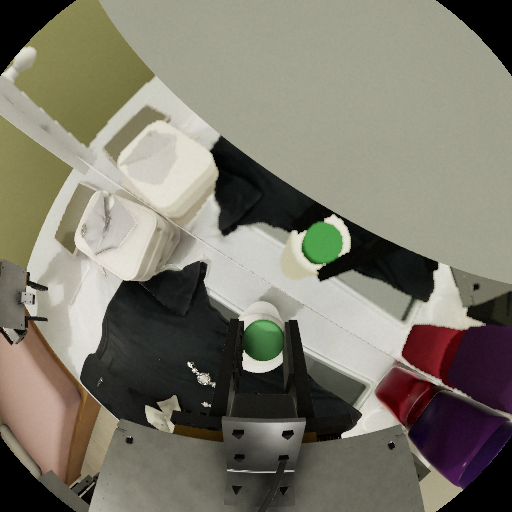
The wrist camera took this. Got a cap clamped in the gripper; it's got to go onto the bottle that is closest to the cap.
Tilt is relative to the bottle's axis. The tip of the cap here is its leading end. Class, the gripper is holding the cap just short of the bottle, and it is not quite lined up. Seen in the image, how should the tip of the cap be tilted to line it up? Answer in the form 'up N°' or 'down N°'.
up 6°
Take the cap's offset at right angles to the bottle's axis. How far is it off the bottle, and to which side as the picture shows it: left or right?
4.7 mm to the right
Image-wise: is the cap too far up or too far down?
Too far up
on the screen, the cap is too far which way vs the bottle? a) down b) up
b
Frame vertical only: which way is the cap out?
Toward the top
